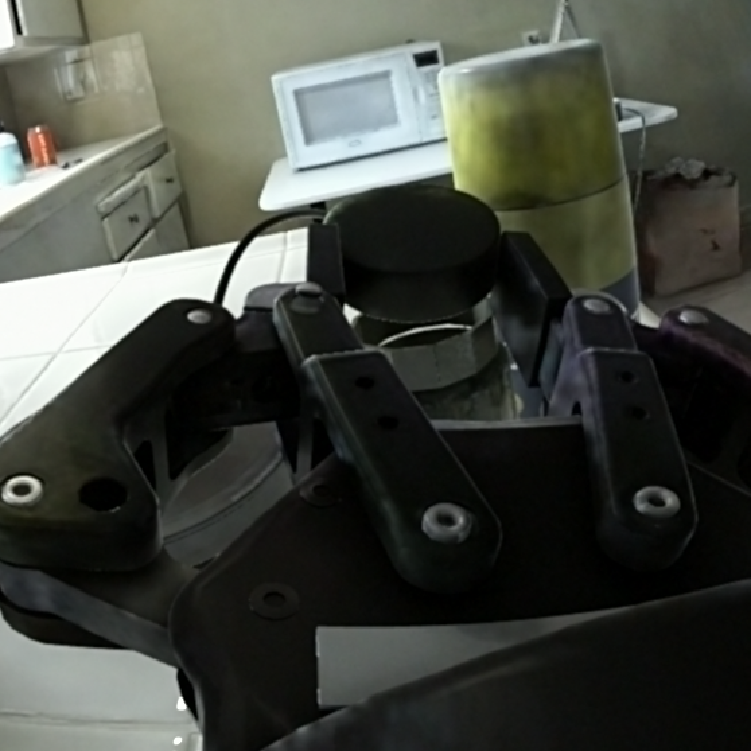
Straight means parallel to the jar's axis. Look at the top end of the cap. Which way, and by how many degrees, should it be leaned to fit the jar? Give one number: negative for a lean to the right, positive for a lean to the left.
+8°
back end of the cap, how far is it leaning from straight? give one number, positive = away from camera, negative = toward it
-16°
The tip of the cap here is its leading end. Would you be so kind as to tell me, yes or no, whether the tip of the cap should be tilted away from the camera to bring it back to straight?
No
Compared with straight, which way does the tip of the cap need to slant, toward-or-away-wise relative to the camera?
Toward the camera
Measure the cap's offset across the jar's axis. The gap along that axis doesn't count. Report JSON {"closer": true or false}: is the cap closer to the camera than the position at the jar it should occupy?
{"closer": false}
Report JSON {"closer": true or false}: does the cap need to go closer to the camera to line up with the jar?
{"closer": true}
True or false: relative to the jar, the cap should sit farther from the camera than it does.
False
